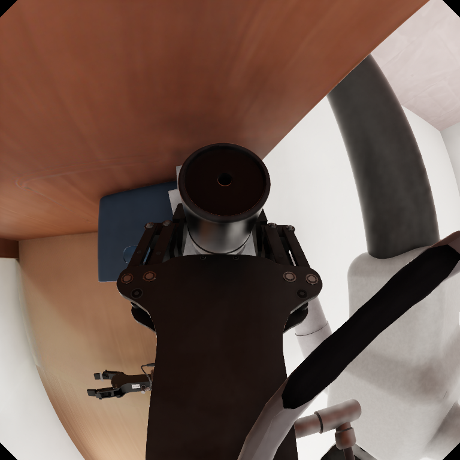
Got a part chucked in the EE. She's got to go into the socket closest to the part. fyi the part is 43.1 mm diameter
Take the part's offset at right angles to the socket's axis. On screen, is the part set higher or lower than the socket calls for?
higher
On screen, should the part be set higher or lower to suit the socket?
lower
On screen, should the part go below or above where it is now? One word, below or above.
below
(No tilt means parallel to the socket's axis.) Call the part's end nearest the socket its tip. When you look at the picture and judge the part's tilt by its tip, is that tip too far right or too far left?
The tip is too far left.
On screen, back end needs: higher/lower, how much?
Lower, 25°
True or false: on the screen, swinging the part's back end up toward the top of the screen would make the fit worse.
True
